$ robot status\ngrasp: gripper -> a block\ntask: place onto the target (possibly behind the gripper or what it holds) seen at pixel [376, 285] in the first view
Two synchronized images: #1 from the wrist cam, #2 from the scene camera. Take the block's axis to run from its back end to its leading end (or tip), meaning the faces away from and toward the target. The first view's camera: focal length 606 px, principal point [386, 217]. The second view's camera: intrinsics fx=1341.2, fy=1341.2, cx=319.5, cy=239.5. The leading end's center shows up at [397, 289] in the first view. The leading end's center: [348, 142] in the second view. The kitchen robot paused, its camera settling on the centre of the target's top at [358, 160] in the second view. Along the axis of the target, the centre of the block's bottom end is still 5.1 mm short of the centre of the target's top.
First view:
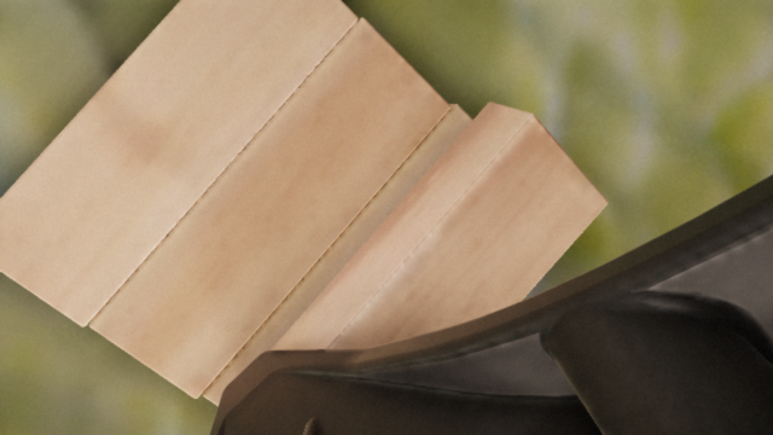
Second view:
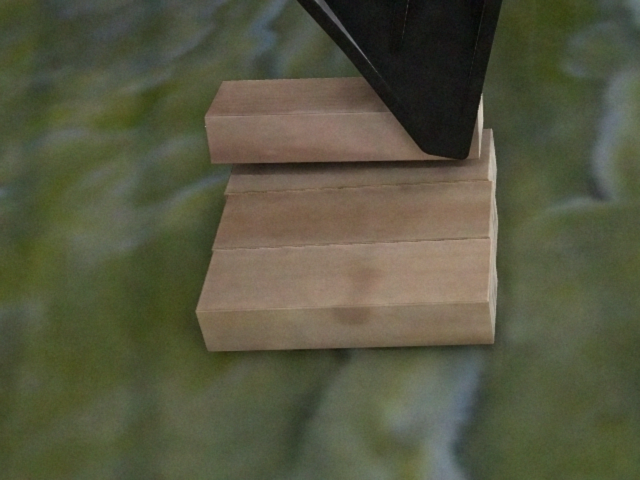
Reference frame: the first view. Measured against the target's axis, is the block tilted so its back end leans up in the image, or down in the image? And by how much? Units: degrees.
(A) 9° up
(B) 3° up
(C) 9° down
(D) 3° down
C
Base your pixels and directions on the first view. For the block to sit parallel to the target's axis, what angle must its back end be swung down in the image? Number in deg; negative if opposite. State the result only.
-9
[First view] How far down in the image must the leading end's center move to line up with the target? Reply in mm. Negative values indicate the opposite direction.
+0.4
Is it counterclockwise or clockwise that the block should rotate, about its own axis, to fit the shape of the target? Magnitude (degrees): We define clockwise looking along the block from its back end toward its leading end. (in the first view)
clockwise, 1°
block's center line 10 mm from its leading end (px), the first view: [417, 312]
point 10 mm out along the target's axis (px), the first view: [389, 300]
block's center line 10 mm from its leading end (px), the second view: [345, 110]
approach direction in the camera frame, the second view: [0.17, 0.76, 0.62]
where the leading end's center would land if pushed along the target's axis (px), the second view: [351, 156]
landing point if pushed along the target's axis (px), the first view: [390, 282]
